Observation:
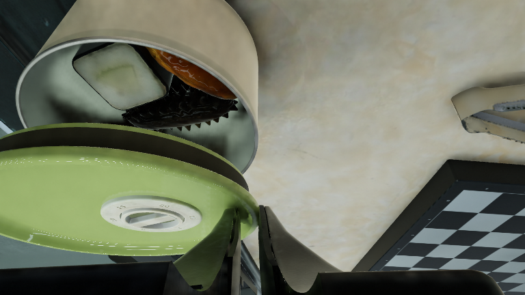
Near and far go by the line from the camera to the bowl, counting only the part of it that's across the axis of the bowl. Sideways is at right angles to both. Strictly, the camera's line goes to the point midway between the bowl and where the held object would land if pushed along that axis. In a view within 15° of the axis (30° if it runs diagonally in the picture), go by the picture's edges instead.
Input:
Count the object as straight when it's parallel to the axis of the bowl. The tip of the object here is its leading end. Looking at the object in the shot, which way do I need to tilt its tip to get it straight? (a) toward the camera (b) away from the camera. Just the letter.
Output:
b
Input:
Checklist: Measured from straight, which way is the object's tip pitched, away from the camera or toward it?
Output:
The tip is pitched 7° toward the camera.
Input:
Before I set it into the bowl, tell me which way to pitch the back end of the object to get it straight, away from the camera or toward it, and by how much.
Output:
Toward the camera by 7°
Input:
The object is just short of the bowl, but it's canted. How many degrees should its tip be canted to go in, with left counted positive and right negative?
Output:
-7°
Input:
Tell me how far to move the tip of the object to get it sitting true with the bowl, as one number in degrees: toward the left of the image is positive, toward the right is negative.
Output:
-7°
